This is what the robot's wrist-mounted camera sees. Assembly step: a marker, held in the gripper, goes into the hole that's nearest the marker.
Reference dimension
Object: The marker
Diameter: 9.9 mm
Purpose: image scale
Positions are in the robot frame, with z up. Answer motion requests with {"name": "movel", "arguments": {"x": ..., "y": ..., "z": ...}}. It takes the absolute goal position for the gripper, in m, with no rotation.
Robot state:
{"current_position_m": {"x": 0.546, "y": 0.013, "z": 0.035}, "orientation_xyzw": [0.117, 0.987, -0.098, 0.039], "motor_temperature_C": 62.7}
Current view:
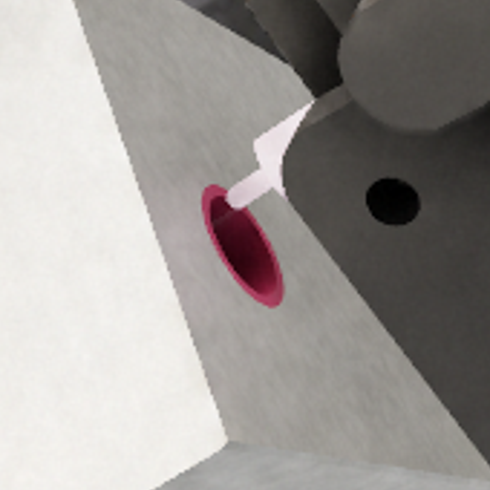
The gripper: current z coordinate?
0.035

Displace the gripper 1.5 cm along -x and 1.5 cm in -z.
{"name": "movel", "arguments": {"x": 0.531, "y": 0.013, "z": 0.020}}
